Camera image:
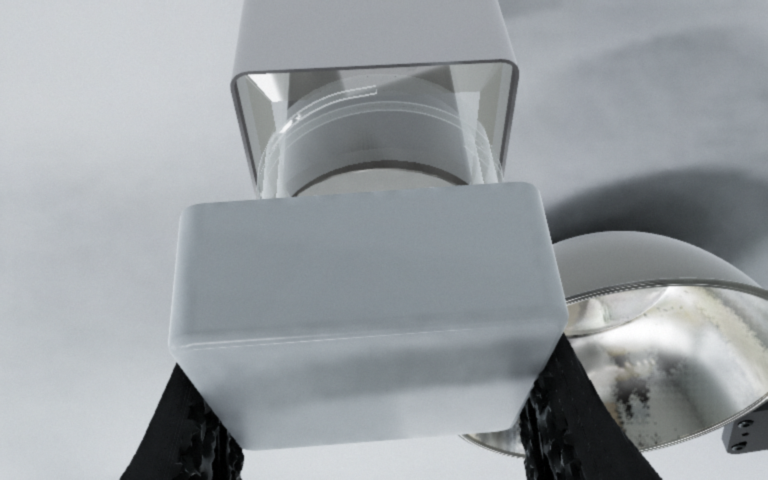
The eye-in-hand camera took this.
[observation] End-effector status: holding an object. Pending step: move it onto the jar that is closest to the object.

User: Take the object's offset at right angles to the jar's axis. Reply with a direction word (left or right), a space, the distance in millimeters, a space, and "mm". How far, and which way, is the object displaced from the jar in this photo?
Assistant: left 3.9 mm
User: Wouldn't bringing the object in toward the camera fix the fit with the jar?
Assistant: No
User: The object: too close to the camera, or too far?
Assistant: Too close
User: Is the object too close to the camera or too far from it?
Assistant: Too close
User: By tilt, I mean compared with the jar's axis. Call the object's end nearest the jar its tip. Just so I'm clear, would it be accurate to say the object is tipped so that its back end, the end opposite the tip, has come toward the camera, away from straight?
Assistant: No
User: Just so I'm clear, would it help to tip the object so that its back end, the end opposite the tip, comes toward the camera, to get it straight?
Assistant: Yes
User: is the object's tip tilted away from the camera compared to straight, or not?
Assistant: no
